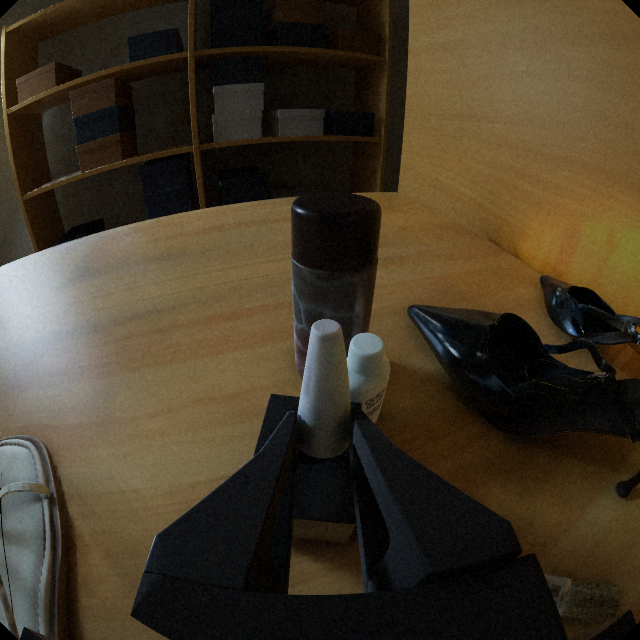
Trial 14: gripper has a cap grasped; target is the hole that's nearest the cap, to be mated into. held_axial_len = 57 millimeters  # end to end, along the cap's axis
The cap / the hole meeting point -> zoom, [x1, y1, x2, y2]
[210, 270, 440, 500]
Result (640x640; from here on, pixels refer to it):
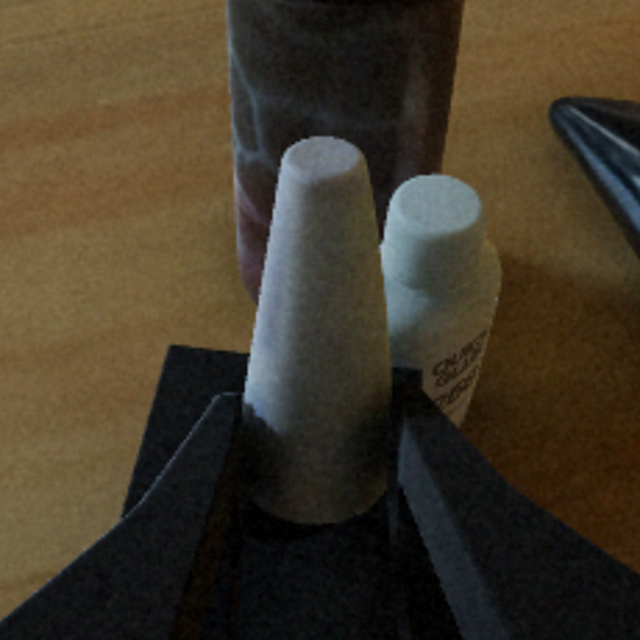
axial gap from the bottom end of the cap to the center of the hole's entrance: 9.8 mm
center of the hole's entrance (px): (279, 479)
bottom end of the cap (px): (313, 465)
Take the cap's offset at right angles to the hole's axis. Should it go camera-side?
No.
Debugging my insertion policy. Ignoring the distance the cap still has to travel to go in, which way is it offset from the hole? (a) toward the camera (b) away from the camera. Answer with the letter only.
a
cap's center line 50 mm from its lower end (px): (322, 204)
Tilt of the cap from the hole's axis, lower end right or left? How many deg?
0 degrees
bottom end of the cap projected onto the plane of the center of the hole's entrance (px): (312, 495)
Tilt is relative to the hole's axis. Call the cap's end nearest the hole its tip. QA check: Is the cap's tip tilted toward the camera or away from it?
The tip is tilted 4° toward the camera.
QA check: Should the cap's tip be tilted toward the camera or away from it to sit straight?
The tip should be tilted 4° away from the camera.
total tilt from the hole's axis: 4 degrees
